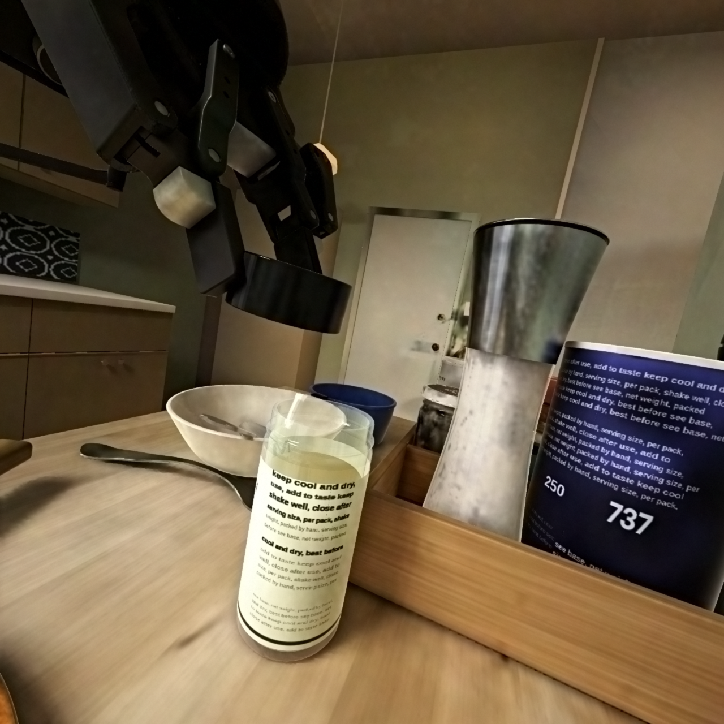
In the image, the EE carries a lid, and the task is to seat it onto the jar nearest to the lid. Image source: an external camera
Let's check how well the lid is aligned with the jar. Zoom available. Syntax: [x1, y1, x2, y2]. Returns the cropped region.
[40, 140, 400, 500]
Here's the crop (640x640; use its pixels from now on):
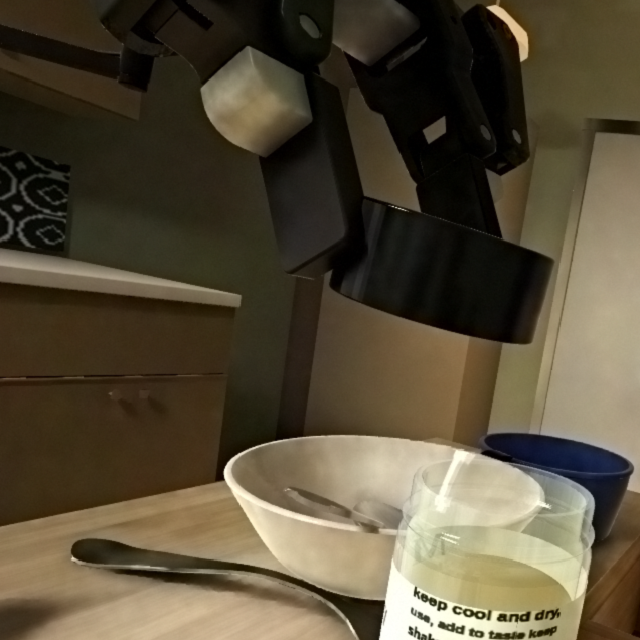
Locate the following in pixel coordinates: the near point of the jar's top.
[510, 515]
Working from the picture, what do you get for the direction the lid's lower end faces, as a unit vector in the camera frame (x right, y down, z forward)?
[-0.30, 0.94, 0.18]
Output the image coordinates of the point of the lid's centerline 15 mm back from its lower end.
[451, 252]
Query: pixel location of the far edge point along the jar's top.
[503, 461]
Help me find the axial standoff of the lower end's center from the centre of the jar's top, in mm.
37 mm
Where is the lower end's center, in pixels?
[435, 313]
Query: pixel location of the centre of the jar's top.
[506, 484]
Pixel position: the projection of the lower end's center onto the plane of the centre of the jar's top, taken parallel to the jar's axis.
[412, 461]
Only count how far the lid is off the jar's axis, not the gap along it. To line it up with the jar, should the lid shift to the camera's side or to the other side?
the camera's side
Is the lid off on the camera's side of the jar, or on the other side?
the other side
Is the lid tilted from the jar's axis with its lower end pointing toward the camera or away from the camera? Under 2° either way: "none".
Away
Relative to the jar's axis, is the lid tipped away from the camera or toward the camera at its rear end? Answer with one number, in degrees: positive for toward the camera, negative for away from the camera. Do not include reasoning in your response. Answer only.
+4.9
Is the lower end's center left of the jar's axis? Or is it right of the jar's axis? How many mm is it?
Left, 23 mm
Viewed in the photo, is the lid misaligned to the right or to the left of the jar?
Left
